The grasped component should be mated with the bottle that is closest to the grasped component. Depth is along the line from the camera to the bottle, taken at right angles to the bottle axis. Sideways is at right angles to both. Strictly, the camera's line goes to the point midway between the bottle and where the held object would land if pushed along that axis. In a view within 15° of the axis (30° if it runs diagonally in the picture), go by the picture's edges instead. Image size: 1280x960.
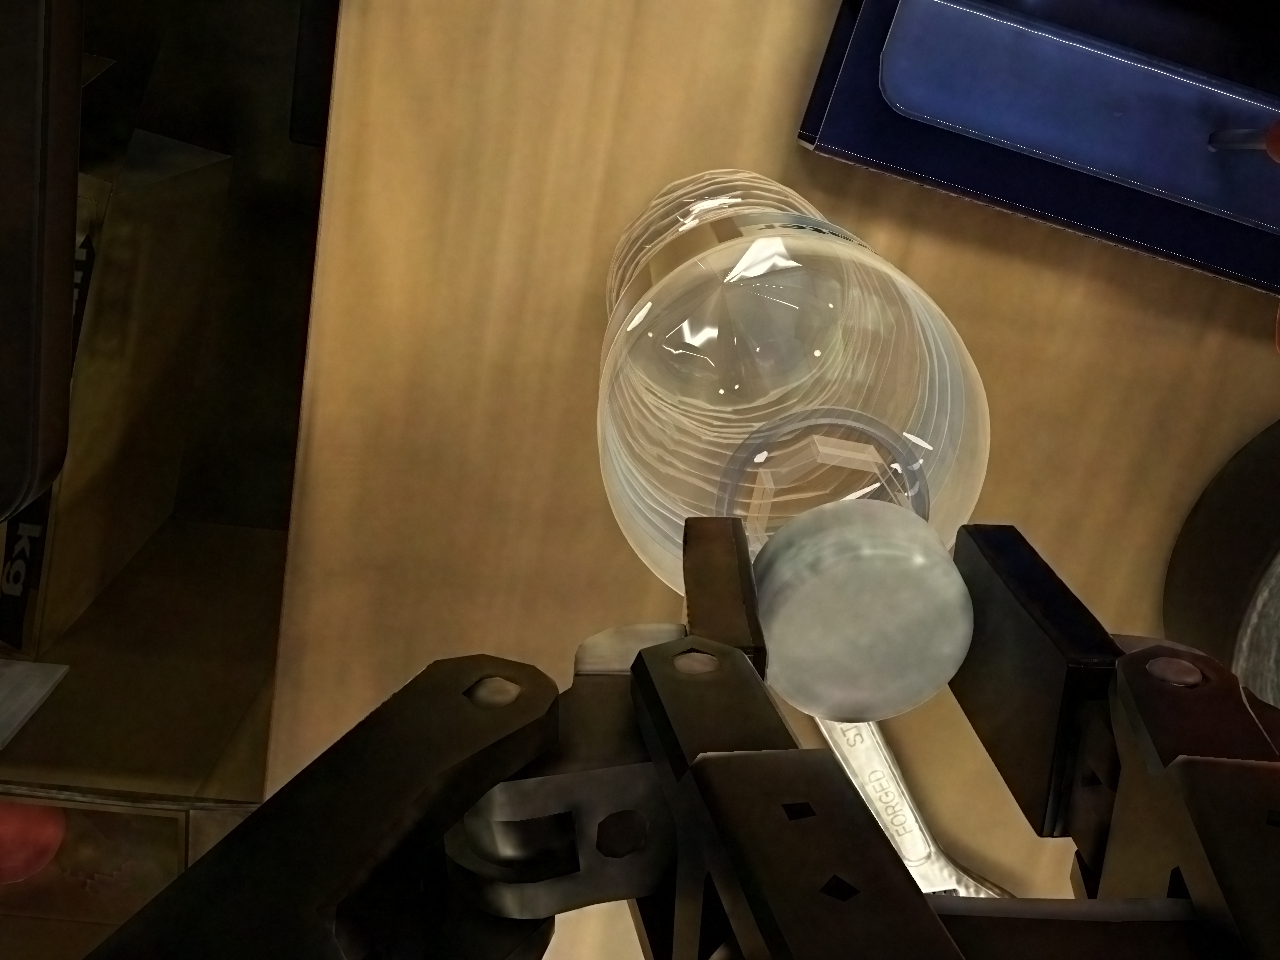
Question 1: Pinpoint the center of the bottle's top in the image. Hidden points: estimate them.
x=832, y=530
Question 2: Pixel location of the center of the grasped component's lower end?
x=848, y=590
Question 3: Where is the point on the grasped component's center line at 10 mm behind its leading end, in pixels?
x=862, y=638
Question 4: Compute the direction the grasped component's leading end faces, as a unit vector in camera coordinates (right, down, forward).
[-0.03, -0.49, 0.87]
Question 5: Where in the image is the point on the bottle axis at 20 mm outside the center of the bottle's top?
x=856, y=592
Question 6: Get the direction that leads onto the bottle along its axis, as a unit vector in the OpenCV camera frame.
[0.00, -0.32, 0.95]
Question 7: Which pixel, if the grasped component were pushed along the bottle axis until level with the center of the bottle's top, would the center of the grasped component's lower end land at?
x=838, y=563
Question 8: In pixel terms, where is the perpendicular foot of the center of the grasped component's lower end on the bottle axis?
x=842, y=556
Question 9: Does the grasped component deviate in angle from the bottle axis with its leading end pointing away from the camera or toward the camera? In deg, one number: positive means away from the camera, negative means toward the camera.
-10.7
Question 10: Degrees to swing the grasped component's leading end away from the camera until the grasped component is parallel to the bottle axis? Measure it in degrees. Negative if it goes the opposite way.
10.7
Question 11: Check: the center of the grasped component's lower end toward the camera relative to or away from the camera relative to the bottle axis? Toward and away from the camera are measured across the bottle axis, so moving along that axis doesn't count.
away
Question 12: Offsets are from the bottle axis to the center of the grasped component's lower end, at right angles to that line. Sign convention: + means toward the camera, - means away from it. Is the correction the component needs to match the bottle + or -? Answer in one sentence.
The correction is +.
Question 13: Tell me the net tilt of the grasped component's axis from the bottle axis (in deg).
11.0
